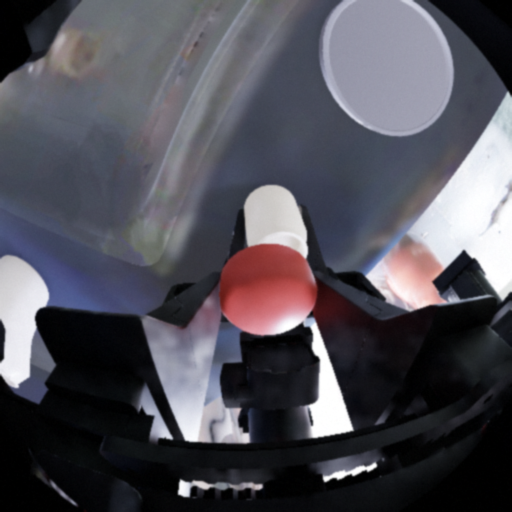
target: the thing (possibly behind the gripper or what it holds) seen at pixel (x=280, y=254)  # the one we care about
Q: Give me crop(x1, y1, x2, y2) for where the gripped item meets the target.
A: crop(150, 110, 370, 330)
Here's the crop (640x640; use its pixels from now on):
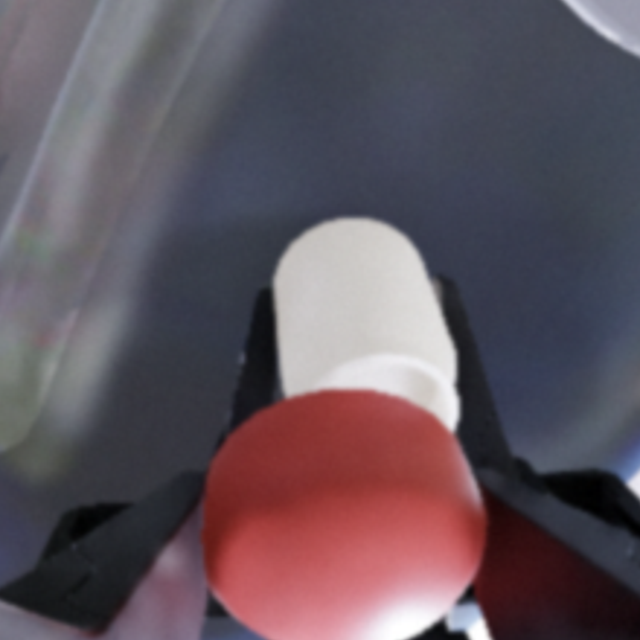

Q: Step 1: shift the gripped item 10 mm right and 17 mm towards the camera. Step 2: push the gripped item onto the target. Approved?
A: Not yet. That move goes the wrong way. Swing the gripped item's back end 6° away from the camera, pivoting on its leading end. Shift the gripped item 10 mm right and 17 mm away from the camera. Then push it straight on.
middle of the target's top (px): (380, 421)
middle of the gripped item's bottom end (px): (338, 502)
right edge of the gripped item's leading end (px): (469, 477)
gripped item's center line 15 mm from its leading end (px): (347, 571)
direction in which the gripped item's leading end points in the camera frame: [-0.06, -0.57, 0.82]
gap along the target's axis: 37 mm
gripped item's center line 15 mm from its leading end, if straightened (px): (348, 578)
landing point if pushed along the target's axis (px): (320, 365)
